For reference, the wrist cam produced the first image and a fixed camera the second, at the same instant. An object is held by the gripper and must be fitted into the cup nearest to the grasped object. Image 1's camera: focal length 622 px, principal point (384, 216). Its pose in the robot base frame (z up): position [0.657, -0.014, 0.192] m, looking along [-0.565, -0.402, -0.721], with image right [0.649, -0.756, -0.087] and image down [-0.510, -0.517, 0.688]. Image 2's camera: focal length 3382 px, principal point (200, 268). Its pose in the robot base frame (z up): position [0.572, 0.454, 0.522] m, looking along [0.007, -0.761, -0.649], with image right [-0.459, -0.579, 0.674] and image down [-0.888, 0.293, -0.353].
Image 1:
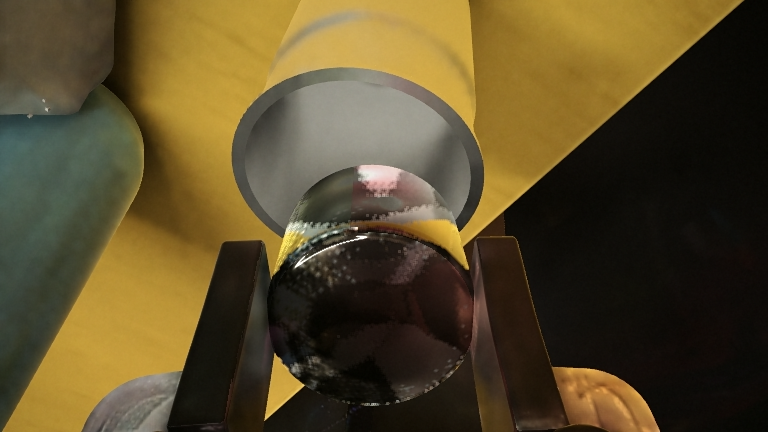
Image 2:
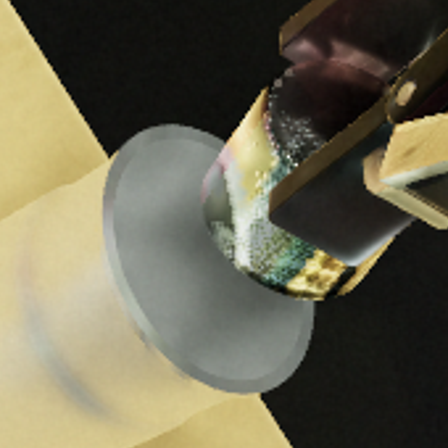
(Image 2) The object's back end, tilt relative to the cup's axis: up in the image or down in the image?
up
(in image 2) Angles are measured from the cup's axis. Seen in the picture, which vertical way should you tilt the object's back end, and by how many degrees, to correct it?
Down, 19°
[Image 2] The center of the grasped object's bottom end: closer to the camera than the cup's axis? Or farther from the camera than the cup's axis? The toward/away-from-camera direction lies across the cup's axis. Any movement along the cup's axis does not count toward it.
farther
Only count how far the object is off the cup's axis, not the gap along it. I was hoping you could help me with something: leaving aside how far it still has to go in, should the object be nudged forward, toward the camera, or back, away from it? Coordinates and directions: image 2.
forward
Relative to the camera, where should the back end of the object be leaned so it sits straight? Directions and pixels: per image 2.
Away from the camera
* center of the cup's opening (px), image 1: (357, 178)
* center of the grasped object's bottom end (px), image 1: (372, 245)
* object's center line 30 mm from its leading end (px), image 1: (371, 321)
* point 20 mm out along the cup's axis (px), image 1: (345, 240)
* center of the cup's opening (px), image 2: (209, 258)
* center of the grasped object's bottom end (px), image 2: (285, 224)
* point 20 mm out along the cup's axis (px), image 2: (277, 222)
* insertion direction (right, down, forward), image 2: [-0.67, 0.35, 0.65]
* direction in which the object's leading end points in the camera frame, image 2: [-0.39, 0.57, 0.72]
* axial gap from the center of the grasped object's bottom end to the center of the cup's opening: 15.6 mm
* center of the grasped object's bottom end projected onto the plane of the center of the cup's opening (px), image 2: (232, 252)
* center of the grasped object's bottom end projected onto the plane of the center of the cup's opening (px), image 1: (378, 197)
